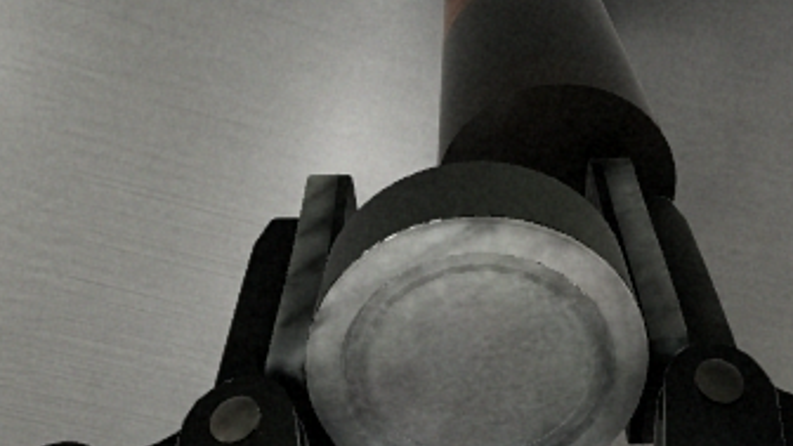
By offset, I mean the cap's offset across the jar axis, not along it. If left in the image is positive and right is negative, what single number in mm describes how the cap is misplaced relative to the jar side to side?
+14 mm

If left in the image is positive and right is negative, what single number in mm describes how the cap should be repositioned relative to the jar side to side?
-14 mm

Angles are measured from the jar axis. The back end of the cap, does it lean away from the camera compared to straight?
No

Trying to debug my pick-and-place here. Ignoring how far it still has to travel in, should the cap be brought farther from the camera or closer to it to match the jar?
Farther

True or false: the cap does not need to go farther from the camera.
False
